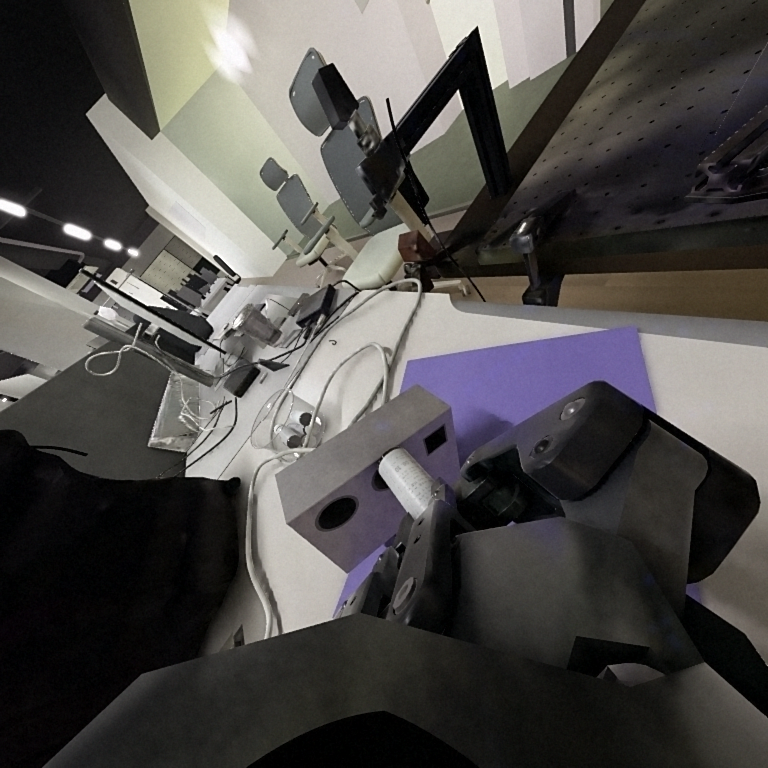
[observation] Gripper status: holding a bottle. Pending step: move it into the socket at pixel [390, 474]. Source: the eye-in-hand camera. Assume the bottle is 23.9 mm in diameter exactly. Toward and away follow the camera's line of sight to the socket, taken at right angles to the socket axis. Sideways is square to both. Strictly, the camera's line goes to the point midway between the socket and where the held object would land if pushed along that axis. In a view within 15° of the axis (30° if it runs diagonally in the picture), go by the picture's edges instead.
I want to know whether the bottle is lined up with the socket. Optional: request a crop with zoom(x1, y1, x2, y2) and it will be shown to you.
zoom(320, 370, 480, 530)
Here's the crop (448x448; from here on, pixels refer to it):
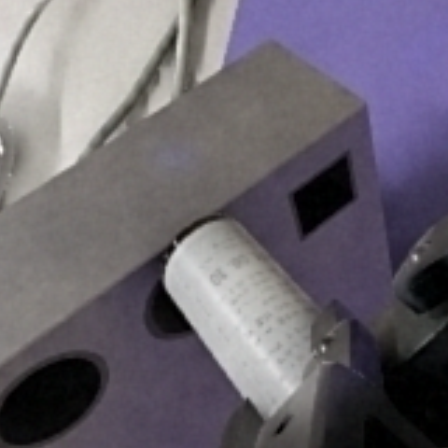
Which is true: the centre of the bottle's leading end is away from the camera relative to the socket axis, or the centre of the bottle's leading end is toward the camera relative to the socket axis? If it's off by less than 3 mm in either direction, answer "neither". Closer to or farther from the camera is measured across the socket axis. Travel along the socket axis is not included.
Toward
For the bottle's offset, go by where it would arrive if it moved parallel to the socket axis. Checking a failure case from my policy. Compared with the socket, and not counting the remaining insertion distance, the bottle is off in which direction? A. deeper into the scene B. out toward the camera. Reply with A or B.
B
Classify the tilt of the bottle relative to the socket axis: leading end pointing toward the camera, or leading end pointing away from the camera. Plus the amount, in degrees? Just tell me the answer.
0°
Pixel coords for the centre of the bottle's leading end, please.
(198,250)
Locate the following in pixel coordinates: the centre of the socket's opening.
(197,292)
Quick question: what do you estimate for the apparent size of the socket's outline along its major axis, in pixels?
105
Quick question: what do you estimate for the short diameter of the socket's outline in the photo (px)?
59
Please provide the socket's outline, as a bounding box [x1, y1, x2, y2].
[152, 249, 239, 333]
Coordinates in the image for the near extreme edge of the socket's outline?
(177,268)
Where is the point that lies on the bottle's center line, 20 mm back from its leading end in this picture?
(245,306)
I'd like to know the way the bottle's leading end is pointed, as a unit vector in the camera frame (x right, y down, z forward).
[-0.51, -0.40, 0.76]
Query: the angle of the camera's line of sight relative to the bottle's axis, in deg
54
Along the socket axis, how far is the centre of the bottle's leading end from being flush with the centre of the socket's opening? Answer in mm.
6 mm
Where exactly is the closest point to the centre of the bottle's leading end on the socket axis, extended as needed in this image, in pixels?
(207,306)
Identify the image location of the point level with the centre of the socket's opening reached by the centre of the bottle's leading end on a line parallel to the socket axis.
(187,236)
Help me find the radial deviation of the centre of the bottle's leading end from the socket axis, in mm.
23
